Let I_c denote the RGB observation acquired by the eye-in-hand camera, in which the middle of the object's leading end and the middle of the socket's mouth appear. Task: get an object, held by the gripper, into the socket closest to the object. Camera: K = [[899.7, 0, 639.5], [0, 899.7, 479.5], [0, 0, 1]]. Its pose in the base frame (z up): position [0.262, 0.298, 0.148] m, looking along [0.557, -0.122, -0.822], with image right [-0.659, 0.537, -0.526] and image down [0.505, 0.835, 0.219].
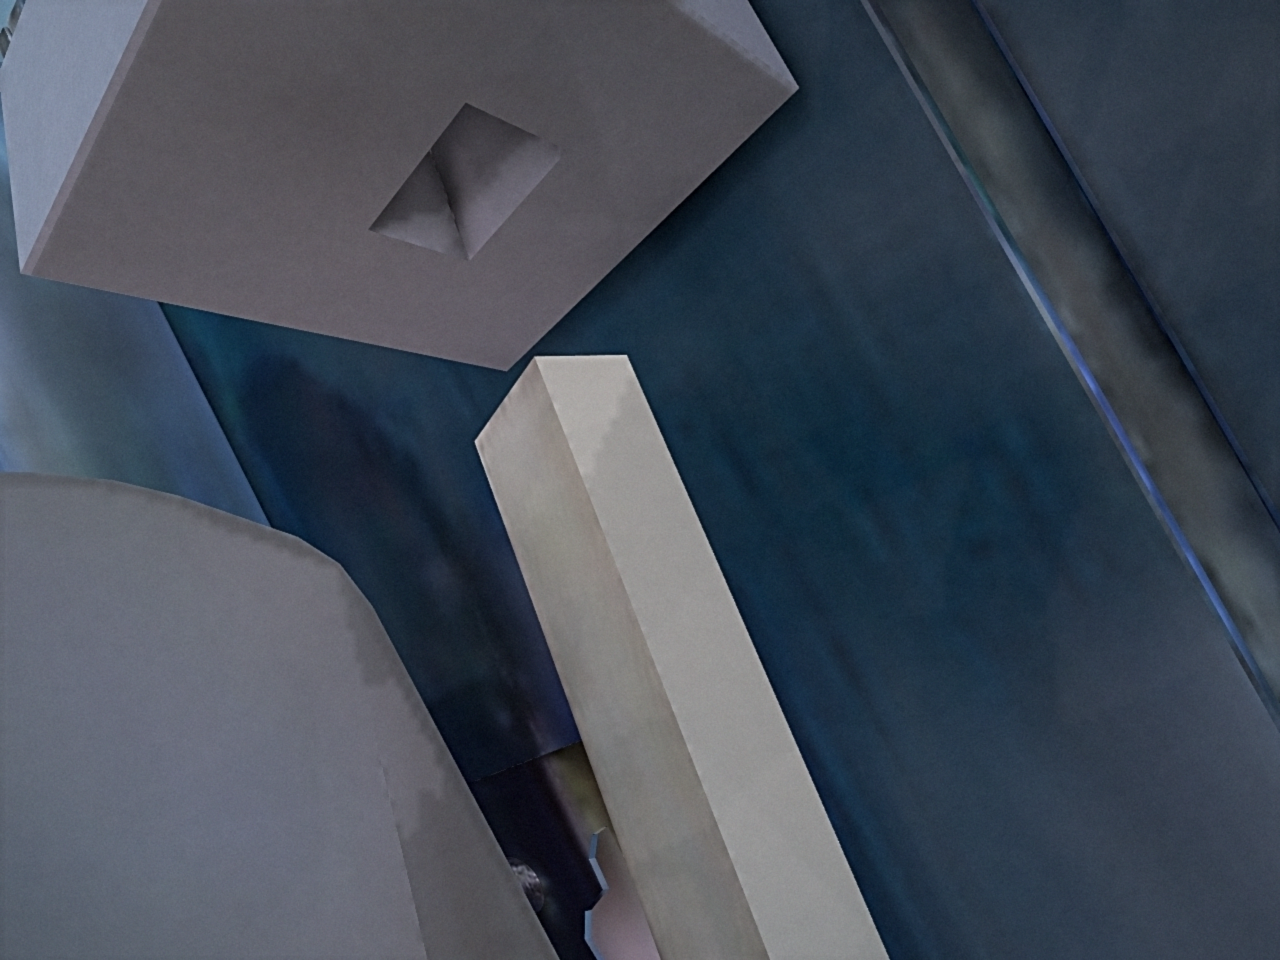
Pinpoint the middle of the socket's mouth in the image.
(467, 190)

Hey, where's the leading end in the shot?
(548, 397)

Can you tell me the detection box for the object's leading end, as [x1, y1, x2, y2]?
[474, 350, 625, 441]

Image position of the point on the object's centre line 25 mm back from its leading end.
(611, 558)

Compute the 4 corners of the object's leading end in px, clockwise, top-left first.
(532, 351), (625, 350), (560, 434), (474, 441)

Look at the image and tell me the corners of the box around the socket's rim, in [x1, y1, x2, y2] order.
[367, 102, 567, 261]

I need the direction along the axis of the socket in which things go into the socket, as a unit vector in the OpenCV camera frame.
[-0.34, -0.86, 0.38]

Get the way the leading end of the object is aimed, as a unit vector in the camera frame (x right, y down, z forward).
[-0.36, -0.86, 0.35]

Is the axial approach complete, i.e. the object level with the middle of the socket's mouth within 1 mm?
no

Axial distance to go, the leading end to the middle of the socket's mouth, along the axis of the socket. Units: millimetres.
33 mm

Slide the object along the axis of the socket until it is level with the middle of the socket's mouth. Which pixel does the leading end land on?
(482, 219)

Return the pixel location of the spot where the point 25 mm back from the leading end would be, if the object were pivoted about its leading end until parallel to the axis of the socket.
(607, 558)

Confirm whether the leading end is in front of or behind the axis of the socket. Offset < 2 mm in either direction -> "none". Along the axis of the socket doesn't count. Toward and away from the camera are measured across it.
behind

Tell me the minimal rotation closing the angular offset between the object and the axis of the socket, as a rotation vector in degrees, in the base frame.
[2, 0, 0]

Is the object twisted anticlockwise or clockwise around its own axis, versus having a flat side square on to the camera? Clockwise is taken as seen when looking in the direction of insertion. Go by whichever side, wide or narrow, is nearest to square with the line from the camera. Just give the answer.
clockwise

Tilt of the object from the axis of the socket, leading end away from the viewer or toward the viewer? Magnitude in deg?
1° toward

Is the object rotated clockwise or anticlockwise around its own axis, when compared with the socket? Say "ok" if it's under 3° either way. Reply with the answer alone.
anticlockwise

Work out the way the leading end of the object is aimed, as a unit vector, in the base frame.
[0.00, -0.96, -0.29]

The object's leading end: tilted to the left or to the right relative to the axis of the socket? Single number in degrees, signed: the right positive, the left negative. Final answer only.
-1
